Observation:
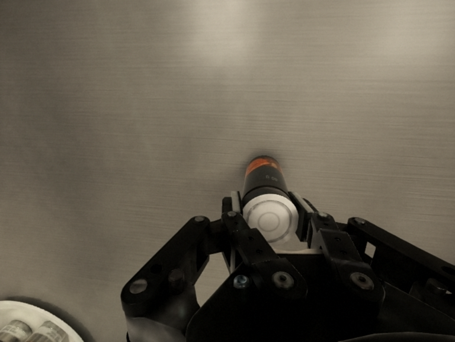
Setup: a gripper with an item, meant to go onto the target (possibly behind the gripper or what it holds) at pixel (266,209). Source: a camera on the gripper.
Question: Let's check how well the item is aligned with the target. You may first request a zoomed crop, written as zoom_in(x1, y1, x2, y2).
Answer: zoom_in(220, 160, 340, 280)
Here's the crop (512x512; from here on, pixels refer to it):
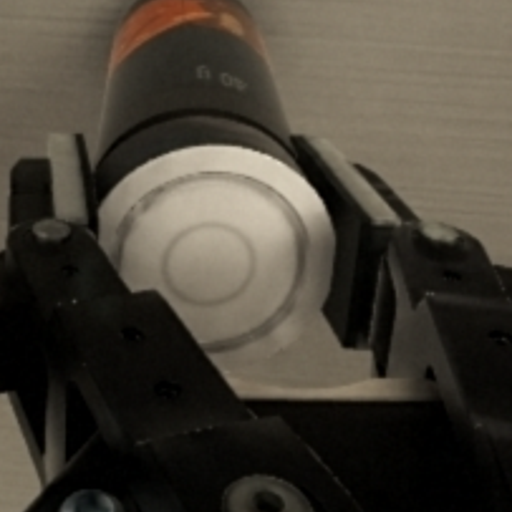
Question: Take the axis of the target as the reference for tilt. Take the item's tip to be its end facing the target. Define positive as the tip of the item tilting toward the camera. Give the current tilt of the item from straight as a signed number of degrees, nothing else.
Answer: -3
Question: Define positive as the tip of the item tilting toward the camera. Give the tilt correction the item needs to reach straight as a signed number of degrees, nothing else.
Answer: 3
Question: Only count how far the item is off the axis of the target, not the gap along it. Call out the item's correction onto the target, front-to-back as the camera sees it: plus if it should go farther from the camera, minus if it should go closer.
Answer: +2.2 mm
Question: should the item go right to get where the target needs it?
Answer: yes
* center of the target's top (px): (197, 209)
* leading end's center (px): (194, 227)
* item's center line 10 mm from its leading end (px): (205, 256)
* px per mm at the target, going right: 5.5
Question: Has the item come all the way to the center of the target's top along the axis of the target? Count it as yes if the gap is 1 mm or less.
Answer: no
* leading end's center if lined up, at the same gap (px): (199, 238)
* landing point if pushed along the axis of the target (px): (192, 198)
